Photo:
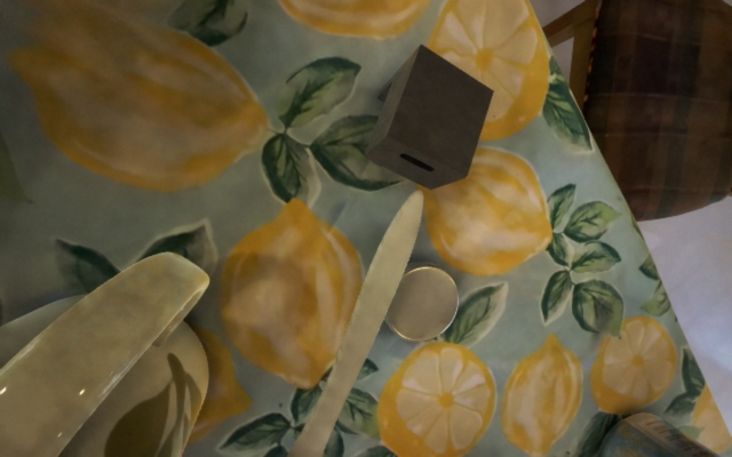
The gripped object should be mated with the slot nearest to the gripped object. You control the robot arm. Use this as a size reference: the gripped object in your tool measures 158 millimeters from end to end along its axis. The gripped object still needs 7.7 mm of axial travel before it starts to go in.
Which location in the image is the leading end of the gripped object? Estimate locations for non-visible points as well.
(420, 190)
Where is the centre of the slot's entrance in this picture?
(417, 162)
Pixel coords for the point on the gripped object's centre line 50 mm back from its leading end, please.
(365, 320)
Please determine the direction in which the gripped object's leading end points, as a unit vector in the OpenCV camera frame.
[0.38, -0.92, -0.02]
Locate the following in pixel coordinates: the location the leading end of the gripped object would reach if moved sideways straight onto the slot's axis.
(410, 182)
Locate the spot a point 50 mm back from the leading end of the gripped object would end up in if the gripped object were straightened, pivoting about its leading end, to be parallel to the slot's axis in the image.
(372, 329)
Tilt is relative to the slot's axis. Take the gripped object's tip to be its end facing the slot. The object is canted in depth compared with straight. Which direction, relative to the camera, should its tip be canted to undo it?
Away from the camera
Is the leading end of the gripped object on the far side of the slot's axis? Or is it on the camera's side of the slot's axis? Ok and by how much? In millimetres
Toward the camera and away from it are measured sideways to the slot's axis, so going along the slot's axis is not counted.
Far side, 4.1 mm
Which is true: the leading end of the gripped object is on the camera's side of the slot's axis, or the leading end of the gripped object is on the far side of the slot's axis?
Far side
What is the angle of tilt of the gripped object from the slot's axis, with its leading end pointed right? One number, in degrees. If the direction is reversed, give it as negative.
4
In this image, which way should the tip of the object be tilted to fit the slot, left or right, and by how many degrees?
Left, 4 degrees
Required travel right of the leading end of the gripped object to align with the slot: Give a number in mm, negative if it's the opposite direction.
-4.1
